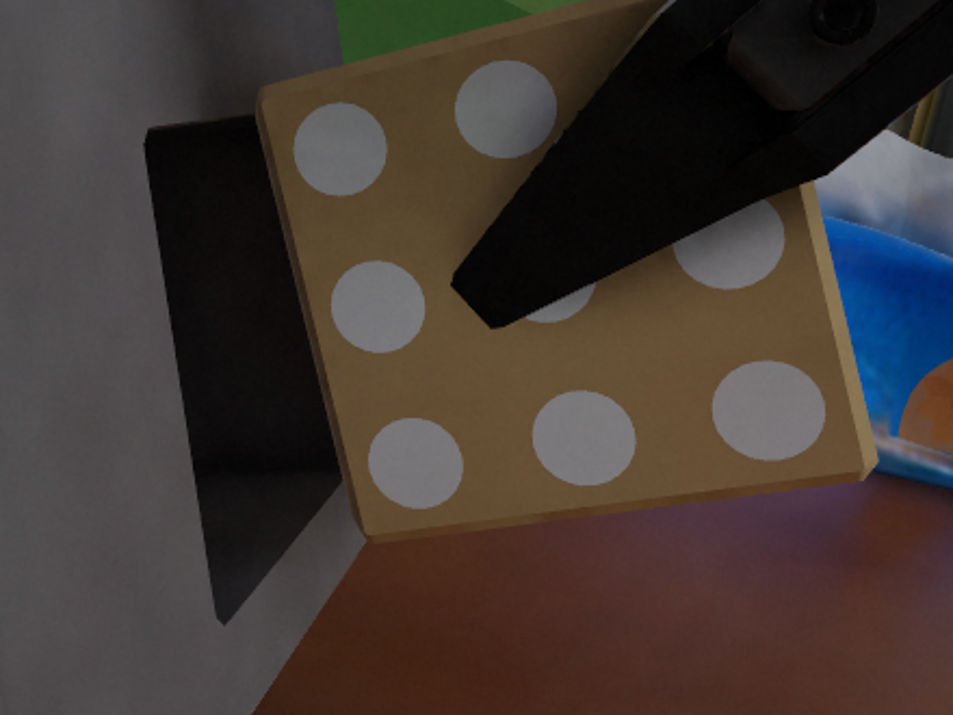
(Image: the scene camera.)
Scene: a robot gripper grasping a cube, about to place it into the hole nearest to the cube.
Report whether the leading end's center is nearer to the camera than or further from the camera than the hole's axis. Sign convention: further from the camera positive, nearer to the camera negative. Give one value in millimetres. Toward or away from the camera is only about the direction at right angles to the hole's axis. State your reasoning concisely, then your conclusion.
Leading end at (335, 284), hole at (266, 328)
Gap along the axis ≈ 5.5 mm
Pushed straight in, it lands at (296, 288)
Its miss has a component of 33.1 px further from the camera
Scale that way ≈ 2.63 px/mm
Offset = 33.1 / 2.63 = 12.6 mm
Final answer: +12.6

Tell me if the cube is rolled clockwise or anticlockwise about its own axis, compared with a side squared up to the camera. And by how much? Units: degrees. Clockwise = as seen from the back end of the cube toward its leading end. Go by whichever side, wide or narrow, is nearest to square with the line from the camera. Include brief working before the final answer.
Across its leading end, its midline runs from (288, 92) to (381, 475)
Square to the camera, that would run from (293, 94) to (378, 481)
So it's rolled about 7° anticlockwise
Final answer: anticlockwise, 7°

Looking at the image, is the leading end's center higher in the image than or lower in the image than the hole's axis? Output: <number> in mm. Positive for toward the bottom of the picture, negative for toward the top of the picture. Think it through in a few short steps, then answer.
Leading end at (335, 284), hole at (266, 328)
Gap along the axis ≈ 5.5 mm
Pushed straight in, it lands at (296, 288)
Its miss has a component of 38.3 px toward the top of the picture
Scale that way ≈ 7.69 px/mm
Offset = 38.3 / 7.69 = 5.0 mm
Final answer: -5.0

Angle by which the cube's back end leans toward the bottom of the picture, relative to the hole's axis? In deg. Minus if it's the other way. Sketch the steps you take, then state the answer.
Leading end at (335, 284)
10 mm back along its center line: (409, 269)
If it were straight, that would be at (409, 278)
The difference has a component of 9.0 px toward the top of the picture
At about 7.68 px/mm, that's 9.0 / 7.68 = 1.2 mm
Its back end leans asin(1.2 / 10) = 7° that way, so its leading end points toward the bottom of the picture
Final answer: -7

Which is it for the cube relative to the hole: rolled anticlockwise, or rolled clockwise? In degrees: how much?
0°

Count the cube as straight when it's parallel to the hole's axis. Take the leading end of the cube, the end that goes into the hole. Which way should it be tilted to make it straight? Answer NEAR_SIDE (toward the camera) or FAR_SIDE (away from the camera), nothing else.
FAR_SIDE

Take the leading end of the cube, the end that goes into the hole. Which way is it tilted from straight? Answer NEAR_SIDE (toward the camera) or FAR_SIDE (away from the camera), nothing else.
NEAR_SIDE

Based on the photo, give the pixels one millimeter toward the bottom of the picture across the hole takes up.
8.0
